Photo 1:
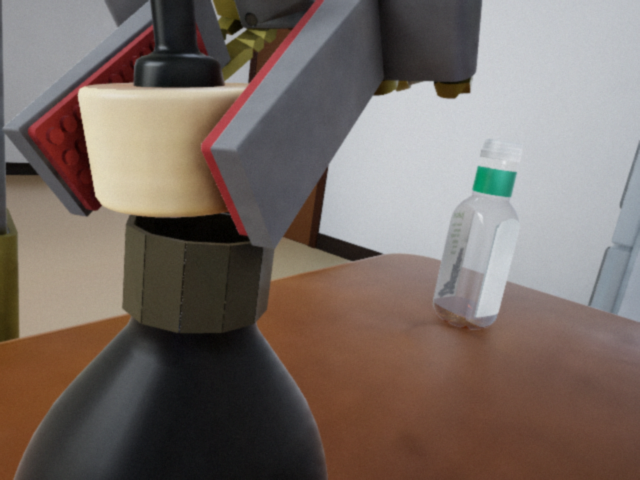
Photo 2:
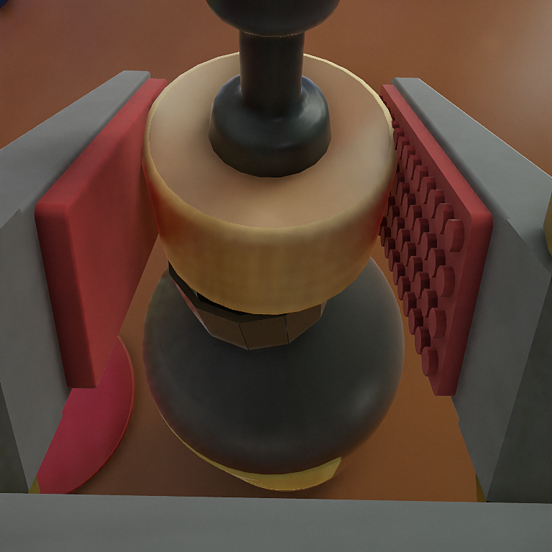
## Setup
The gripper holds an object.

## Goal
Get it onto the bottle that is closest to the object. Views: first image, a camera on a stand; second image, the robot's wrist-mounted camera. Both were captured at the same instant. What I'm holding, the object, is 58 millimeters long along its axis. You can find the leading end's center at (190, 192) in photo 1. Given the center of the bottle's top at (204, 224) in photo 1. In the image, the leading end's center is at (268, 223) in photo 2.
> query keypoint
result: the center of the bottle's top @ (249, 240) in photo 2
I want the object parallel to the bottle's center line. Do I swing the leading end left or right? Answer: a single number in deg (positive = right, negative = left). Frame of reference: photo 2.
6

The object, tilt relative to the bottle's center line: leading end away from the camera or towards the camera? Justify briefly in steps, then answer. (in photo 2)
If it were straight, the object would be seen about 27° from end-on
It's seen about 37° from end-on
Its top leans 37 - 27 = 10° away from the camera, so its leading end points towards the camera
Final answer: Towards

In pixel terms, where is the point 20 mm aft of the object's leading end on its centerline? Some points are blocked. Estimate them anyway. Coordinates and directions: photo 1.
(181, 96)

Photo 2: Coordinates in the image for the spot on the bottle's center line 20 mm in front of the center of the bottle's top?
(237, 185)

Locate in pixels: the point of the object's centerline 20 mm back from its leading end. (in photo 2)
(269, 141)

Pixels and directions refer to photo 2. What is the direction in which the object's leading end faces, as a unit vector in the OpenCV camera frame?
[-0.02, 0.52, 0.85]

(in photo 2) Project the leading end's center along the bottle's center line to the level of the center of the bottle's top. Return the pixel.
(270, 239)

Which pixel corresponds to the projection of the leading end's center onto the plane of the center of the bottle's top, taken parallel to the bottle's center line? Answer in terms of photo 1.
(188, 221)

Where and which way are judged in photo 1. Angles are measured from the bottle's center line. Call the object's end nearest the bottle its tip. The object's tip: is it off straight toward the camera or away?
Away, by 6°.

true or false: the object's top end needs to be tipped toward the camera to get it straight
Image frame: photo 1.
false
